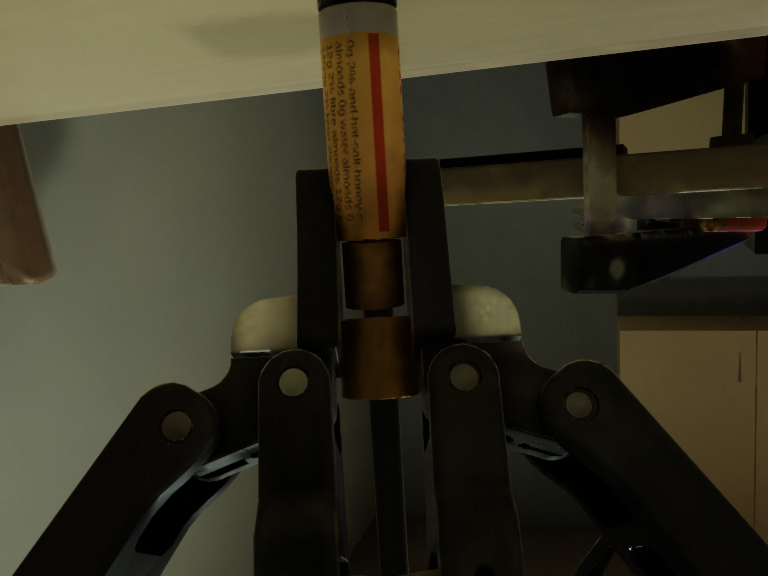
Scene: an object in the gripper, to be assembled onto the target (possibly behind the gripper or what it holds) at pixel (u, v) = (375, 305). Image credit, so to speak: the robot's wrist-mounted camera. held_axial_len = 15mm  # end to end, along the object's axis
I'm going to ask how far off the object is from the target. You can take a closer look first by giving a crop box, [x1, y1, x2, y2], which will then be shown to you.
[290, 280, 430, 420]
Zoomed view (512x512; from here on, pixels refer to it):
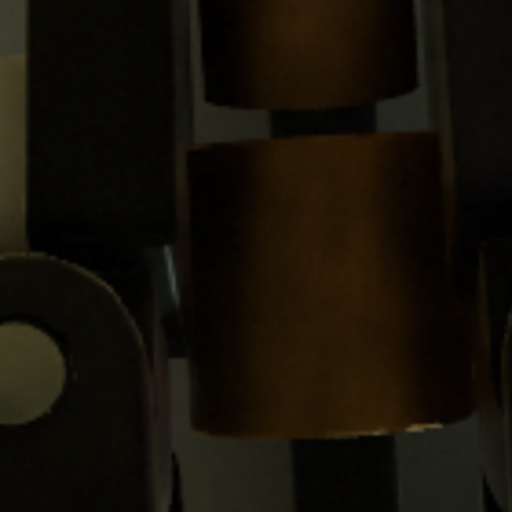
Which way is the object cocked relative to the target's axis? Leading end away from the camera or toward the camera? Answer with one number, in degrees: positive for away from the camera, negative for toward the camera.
11
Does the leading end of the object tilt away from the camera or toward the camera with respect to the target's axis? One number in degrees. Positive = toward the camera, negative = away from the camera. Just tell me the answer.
-11
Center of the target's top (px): (311, 92)
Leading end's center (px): (316, 138)
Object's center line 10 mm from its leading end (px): (327, 324)
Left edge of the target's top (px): (203, 98)
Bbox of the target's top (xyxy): [204, 75, 418, 110]
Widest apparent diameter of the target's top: 214 px
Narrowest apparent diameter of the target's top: 32 px
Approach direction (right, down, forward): [-0.06, -0.99, -0.13]
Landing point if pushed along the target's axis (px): (314, 92)
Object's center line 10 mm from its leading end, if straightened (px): (327, 319)
